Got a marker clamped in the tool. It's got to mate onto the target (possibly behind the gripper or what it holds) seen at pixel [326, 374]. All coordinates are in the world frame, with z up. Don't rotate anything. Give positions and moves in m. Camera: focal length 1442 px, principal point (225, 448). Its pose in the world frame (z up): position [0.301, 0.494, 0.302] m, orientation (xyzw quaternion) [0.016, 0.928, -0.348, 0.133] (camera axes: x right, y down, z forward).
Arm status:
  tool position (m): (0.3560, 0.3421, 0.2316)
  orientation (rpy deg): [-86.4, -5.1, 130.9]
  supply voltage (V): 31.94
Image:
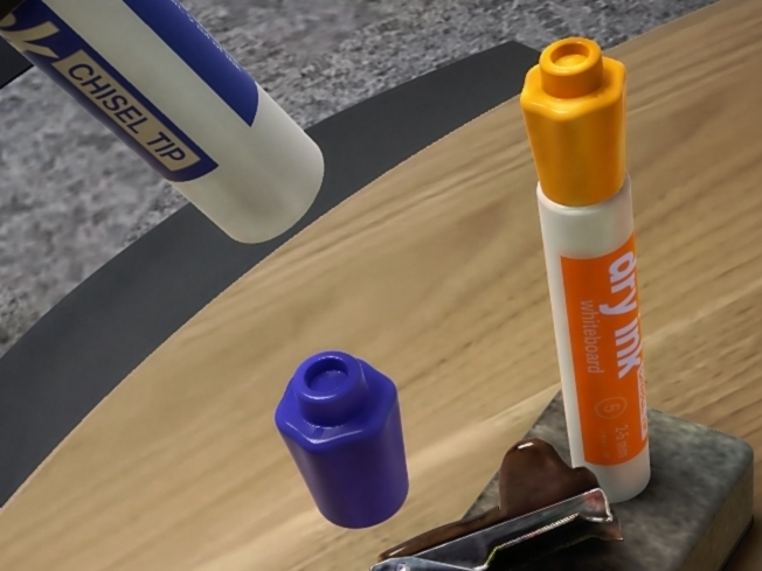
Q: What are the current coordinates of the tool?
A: (0.3560, 0.3421, 0.2316)
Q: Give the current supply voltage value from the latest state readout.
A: 31.94 V
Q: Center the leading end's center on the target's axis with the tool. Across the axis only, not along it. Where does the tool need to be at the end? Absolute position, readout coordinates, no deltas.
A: (0.3546, 0.3497, 0.2316)
